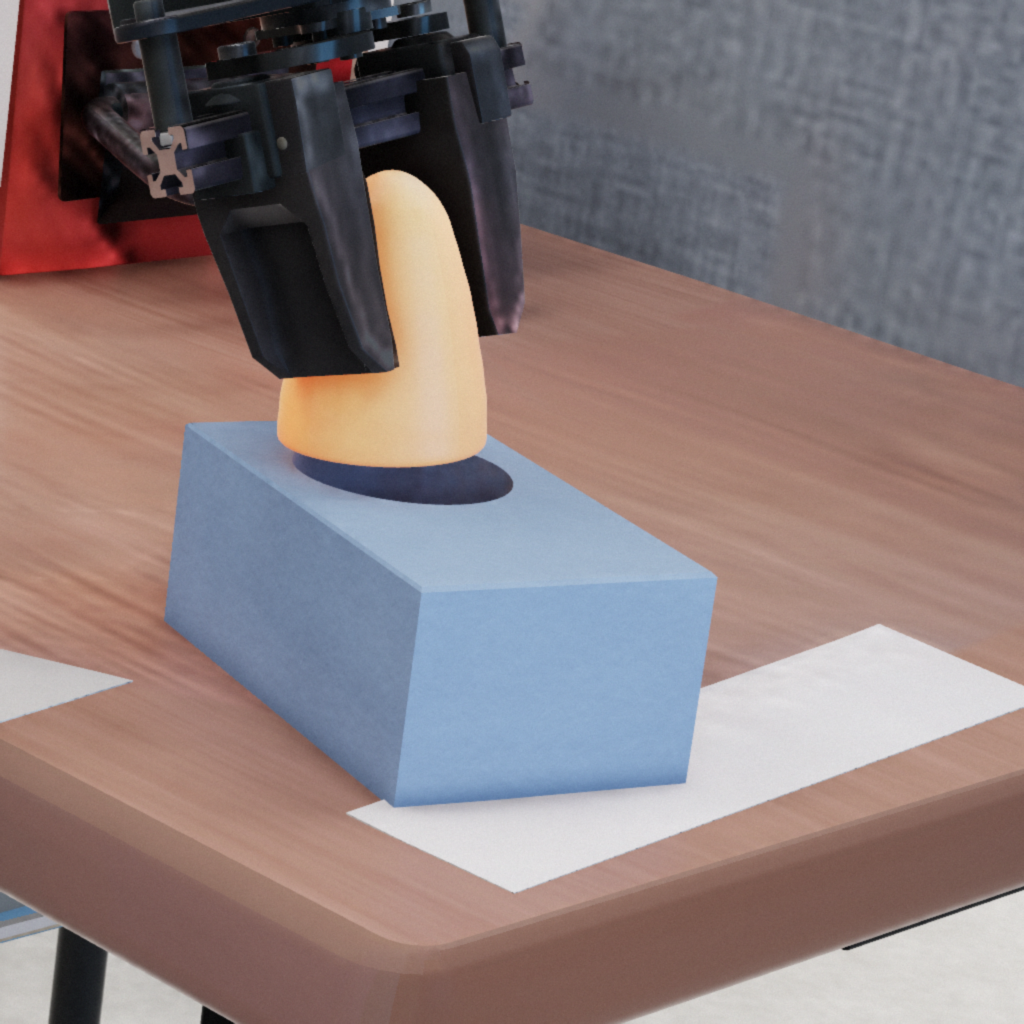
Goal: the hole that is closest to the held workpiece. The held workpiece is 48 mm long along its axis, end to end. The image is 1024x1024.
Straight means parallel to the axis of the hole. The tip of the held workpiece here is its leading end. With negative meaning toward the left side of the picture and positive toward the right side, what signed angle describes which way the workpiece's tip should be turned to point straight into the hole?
-4.9°
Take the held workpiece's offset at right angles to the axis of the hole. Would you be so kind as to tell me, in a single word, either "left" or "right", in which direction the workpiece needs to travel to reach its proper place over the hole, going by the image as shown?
right
